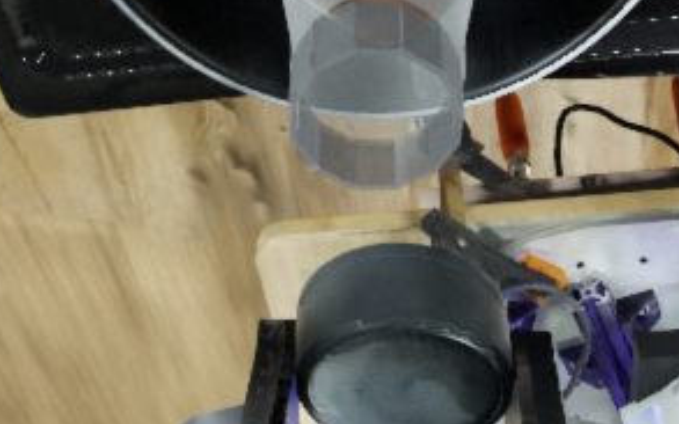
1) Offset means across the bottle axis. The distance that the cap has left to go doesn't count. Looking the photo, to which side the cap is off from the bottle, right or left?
Right
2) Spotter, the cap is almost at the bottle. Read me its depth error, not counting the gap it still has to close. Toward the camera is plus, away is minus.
-20.0 mm
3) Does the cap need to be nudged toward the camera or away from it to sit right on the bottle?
Toward it
